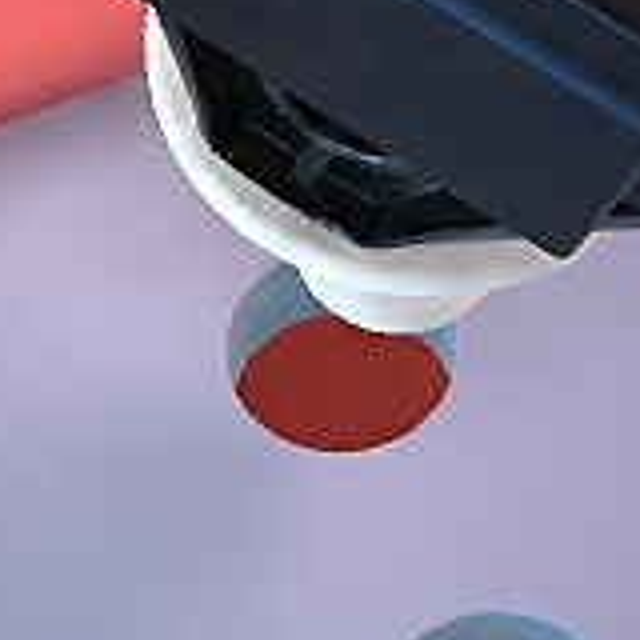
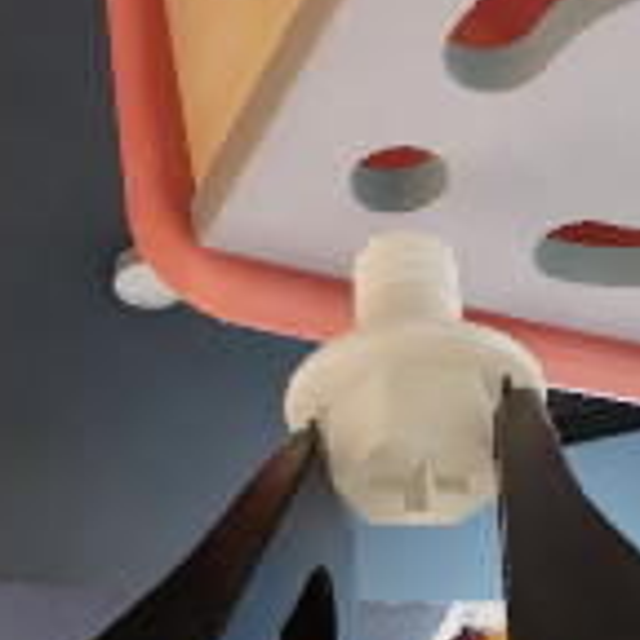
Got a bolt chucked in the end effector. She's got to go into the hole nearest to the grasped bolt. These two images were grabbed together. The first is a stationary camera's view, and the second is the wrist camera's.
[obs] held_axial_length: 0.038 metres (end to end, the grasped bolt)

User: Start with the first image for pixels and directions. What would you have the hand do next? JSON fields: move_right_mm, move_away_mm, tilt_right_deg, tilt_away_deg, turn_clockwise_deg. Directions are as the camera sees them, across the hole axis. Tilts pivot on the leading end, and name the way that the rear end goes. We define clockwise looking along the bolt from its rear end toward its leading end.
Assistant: {"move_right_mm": -4.0, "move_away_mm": 2.9, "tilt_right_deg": -5, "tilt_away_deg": 2, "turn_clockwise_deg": 0}
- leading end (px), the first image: (395, 252)
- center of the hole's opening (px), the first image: (340, 348)
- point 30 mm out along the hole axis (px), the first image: (325, 123)
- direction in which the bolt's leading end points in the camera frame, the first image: [0.00, 0.46, 0.89]
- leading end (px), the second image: (406, 255)
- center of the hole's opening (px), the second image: (398, 181)
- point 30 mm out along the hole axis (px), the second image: (418, 342)
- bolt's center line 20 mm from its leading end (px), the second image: (415, 366)
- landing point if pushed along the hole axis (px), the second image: (394, 160)
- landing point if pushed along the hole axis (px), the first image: (402, 384)
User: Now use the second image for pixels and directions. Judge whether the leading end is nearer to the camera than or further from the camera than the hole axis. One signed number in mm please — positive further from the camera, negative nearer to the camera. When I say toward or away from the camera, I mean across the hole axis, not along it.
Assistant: -4.9
